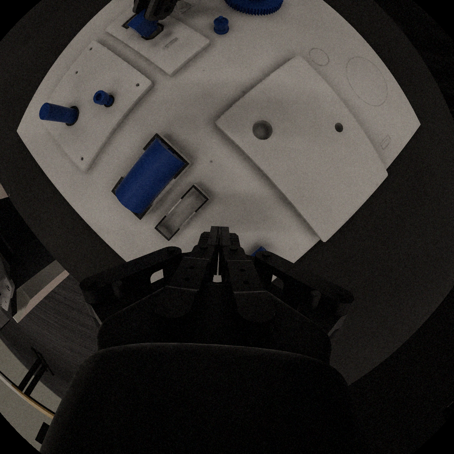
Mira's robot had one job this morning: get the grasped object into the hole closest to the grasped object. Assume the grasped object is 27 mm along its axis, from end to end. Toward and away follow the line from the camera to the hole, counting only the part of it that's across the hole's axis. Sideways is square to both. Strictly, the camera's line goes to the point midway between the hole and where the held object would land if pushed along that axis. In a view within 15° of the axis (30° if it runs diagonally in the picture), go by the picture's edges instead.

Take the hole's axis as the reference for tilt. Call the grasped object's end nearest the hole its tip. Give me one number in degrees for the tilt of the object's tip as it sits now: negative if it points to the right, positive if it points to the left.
-6°

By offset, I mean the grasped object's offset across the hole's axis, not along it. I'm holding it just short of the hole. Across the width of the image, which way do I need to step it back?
To the right.

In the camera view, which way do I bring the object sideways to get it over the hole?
To the right
